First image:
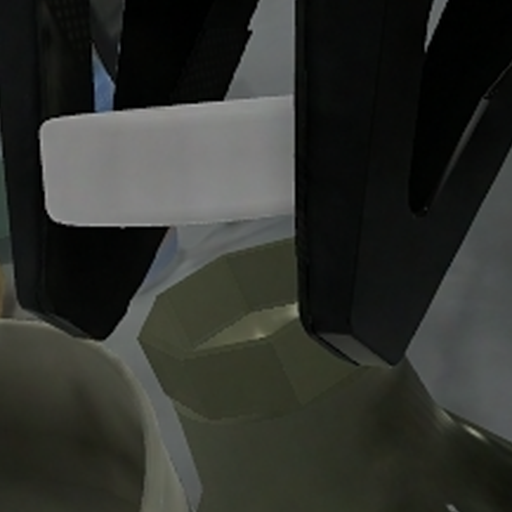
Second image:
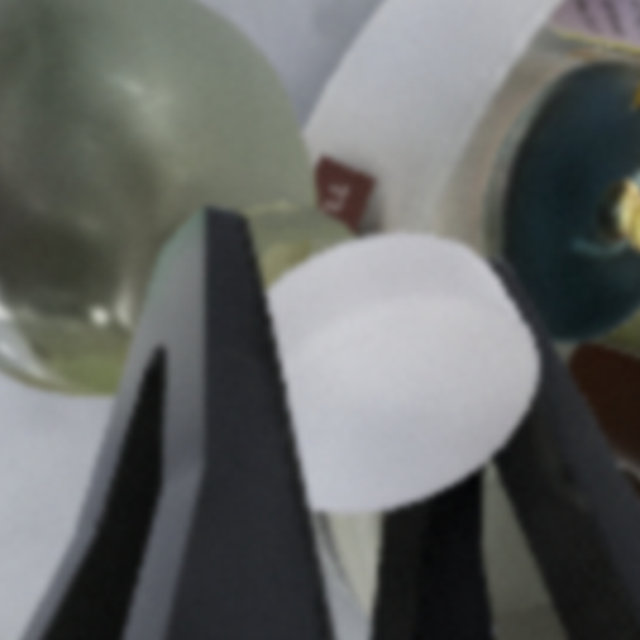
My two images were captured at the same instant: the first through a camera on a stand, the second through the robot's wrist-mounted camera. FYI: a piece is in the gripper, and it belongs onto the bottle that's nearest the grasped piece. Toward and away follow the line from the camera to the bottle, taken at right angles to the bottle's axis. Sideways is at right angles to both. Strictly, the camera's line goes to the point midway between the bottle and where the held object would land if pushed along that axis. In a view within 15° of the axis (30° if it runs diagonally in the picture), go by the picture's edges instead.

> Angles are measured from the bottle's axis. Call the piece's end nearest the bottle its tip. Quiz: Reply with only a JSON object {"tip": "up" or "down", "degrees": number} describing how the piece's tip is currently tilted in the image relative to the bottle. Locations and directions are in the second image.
{"tip": "up", "degrees": 24}
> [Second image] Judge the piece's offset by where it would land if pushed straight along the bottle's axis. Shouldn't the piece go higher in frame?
No
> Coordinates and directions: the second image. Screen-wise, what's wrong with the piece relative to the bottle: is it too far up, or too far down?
It's too far up on the screen.
